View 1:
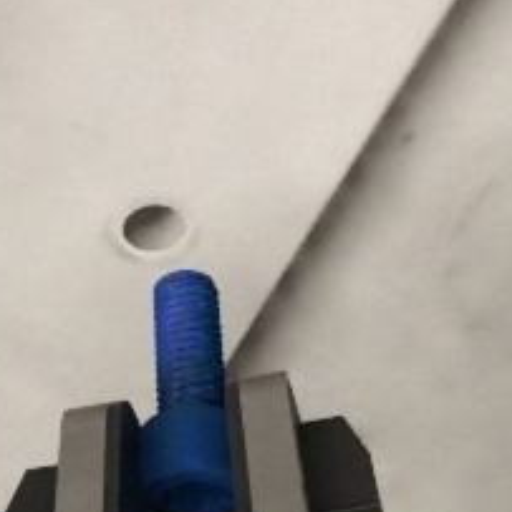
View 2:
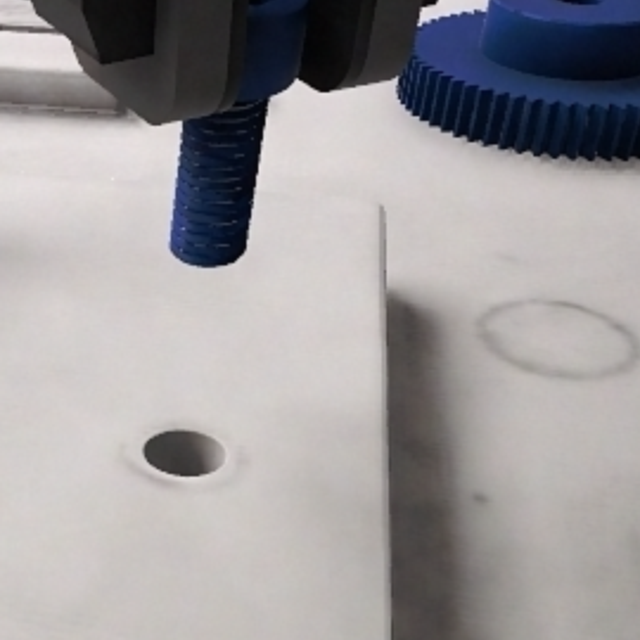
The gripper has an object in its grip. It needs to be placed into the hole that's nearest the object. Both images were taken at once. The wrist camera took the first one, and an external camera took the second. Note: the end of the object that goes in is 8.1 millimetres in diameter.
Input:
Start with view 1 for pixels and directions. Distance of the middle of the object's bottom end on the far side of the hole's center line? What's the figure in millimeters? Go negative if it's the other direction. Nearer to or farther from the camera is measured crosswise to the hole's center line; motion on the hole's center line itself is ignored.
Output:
-8.2
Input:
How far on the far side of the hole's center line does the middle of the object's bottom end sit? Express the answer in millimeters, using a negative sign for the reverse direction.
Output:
-8.2
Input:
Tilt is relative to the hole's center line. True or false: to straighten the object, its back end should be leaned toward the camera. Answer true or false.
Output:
true
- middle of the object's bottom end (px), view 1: [185, 289]
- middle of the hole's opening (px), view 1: [154, 229]
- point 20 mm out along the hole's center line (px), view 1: [161, 333]
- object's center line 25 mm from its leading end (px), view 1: [196, 472]
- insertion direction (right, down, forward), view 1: [-0.05, -0.63, 0.78]
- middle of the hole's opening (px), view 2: [185, 452]
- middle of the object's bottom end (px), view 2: [207, 248]
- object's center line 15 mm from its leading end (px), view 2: [224, 119]
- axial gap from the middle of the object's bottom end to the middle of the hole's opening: 20.2 mm
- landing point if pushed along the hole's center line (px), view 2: [191, 409]
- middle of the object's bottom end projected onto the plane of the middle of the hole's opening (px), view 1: [176, 185]
